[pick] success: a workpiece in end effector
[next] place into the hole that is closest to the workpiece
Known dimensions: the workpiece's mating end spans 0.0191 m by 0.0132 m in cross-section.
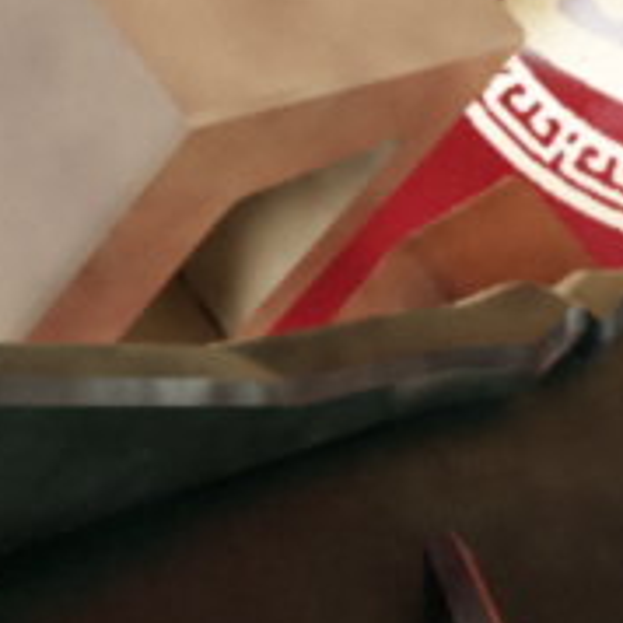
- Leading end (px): [381, 277]
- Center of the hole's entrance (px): [237, 270]
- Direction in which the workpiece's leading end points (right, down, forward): [-0.62, -0.70, 0.35]
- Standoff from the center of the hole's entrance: 4.0 mm
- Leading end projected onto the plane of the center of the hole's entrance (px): [344, 229]
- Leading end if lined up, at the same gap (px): [276, 323]

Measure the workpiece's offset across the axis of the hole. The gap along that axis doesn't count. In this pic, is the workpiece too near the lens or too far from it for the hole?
Too far

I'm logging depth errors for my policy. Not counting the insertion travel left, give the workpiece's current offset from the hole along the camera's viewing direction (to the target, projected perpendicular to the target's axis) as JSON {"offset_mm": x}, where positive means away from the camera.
{"offset_mm": 8.3}

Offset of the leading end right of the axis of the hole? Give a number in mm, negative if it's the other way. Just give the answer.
6.7

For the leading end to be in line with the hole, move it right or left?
Left

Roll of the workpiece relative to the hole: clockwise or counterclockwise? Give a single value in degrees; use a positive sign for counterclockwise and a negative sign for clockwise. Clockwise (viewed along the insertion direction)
0

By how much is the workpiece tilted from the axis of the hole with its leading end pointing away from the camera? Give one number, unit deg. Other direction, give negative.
4

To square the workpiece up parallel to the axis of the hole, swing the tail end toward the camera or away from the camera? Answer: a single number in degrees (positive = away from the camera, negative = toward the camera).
4
